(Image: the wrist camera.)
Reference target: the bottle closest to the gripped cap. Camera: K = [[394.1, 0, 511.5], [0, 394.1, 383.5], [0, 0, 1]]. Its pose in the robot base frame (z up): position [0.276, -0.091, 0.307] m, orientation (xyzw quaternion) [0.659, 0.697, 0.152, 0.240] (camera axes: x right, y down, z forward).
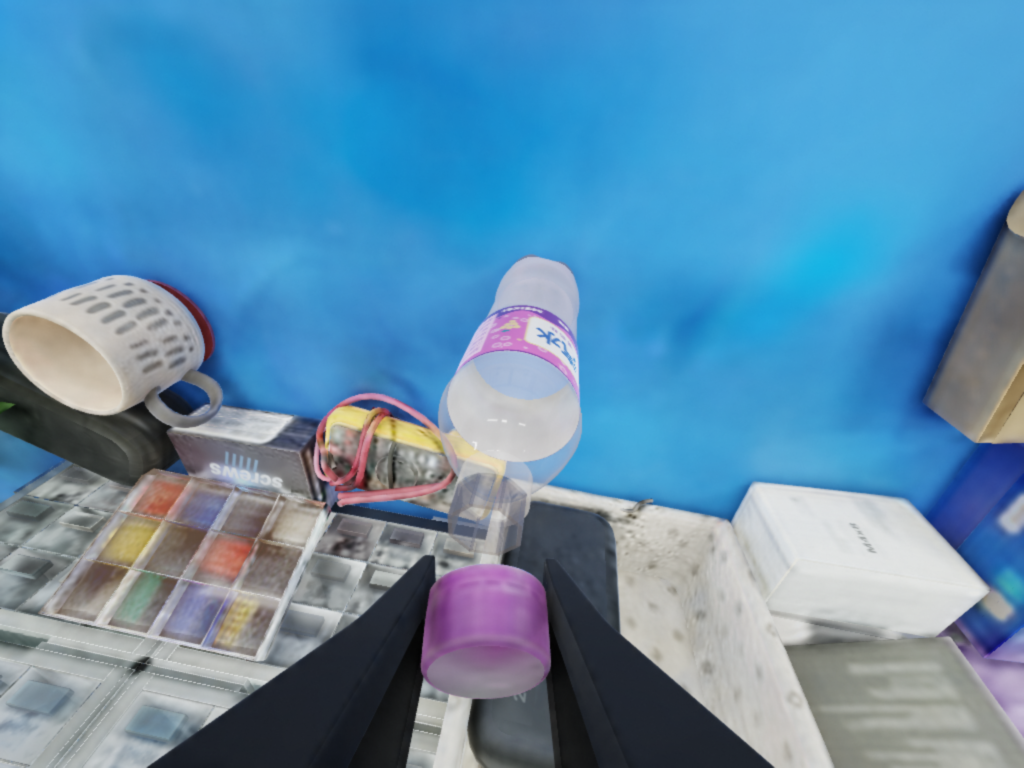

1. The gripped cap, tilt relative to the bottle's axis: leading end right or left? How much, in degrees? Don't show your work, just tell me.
10 degrees left
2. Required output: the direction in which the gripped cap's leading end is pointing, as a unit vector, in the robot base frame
[-0.01, -0.17, -0.99]
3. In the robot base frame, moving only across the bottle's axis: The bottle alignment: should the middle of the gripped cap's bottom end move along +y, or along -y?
-y
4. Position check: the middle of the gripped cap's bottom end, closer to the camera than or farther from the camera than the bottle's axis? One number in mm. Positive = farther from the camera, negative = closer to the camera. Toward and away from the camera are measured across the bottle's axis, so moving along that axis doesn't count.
-3.4
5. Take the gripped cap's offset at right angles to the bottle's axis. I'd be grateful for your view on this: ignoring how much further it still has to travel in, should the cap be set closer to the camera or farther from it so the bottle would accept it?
farther
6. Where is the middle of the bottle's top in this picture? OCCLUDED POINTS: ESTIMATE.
[484, 531]
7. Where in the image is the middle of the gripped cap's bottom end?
[487, 597]
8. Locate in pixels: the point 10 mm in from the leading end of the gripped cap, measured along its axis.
[486, 639]
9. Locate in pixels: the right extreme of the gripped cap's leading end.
[544, 600]
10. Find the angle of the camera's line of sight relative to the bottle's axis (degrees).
54
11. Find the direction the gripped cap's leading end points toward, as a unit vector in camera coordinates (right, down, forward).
[-0.03, -0.54, 0.84]
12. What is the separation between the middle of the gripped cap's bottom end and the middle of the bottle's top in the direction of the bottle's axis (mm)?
21.8
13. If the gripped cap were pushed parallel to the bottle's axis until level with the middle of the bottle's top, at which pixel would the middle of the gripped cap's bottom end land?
[500, 527]
